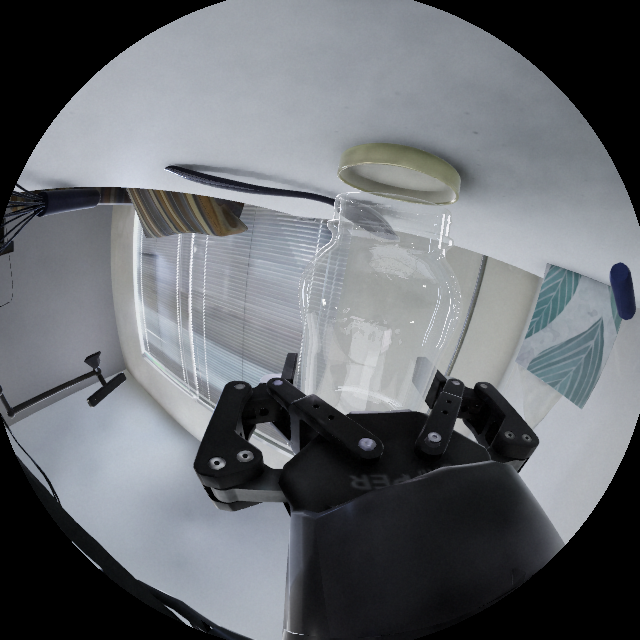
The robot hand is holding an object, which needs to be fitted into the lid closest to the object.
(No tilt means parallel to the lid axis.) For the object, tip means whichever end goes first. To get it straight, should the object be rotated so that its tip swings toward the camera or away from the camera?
Away from the camera

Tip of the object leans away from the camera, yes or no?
No

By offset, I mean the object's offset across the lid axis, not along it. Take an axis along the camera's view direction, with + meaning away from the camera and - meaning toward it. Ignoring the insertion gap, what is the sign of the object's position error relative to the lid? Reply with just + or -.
-

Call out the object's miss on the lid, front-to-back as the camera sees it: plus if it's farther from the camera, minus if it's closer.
-8 mm

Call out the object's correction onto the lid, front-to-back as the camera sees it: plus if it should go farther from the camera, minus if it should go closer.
+8 mm

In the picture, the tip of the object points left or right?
left
